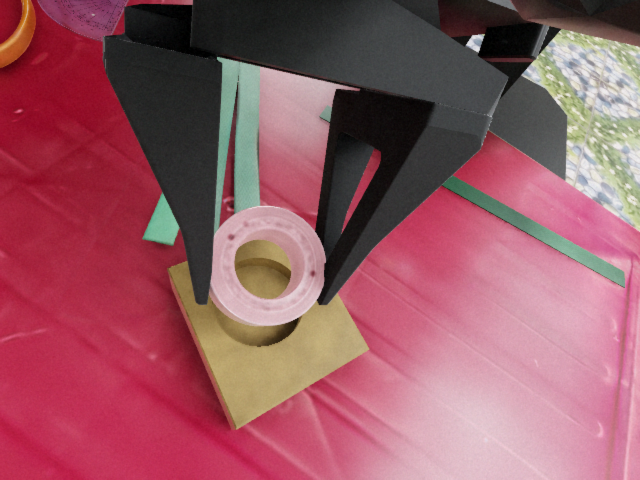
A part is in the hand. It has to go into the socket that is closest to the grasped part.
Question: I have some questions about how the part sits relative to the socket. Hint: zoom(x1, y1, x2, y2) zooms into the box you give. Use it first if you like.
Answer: zoom(110, 200, 340, 430)
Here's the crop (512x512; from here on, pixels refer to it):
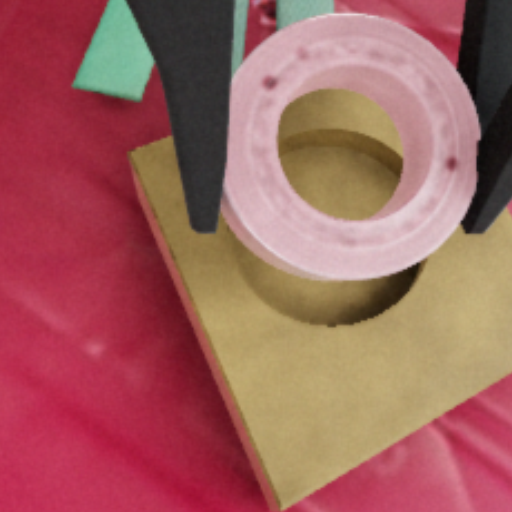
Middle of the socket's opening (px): (333, 221)
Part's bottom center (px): (335, 156)
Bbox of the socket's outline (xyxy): [227, 129, 432, 325]
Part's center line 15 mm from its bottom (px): (354, 142)
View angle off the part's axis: 14.4°
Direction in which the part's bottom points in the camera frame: [-0.35, 0.23, 0.91]
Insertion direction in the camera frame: [-0.26, 0.45, 0.85]
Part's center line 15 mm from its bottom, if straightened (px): (346, 120)
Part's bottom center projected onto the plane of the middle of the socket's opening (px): (315, 218)

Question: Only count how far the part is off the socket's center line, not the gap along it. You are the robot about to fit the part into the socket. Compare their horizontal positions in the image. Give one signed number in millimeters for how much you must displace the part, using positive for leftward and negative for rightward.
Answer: -3.7 mm

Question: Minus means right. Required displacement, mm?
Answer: -3.7 mm

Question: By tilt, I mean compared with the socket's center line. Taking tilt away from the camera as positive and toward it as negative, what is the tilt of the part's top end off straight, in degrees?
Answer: -11.3°

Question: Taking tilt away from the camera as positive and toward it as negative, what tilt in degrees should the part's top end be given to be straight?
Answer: +11.3°

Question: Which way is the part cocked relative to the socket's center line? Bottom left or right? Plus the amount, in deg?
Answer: Left, 8.8°

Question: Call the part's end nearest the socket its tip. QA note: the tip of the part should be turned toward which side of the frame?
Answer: Right
